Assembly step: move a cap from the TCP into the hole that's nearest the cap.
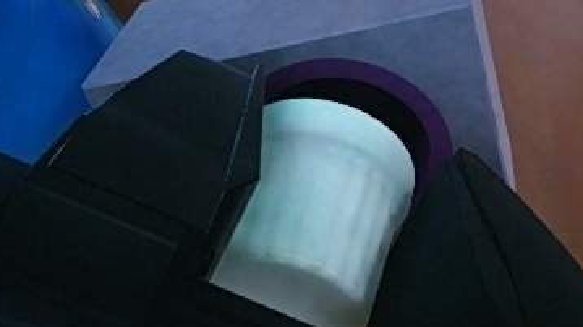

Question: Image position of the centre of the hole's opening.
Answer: (338,155)
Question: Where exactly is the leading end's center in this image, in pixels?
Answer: (324,161)
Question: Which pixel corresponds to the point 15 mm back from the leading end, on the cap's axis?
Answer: (300,247)
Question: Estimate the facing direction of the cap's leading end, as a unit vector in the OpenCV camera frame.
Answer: [0.24, -0.72, 0.66]
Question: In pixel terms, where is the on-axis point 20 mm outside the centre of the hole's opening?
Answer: (321,250)
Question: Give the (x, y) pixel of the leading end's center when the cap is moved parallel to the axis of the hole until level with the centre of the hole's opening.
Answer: (328,139)
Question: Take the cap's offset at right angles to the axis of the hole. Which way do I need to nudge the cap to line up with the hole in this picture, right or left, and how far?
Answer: Right, 2 mm
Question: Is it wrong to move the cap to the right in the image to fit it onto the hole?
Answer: No
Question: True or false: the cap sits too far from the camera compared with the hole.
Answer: False
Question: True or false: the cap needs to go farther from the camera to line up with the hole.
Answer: True
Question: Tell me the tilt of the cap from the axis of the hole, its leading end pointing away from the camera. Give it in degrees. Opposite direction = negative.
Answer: -11
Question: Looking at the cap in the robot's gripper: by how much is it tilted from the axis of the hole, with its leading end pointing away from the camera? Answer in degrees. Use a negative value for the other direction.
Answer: -11
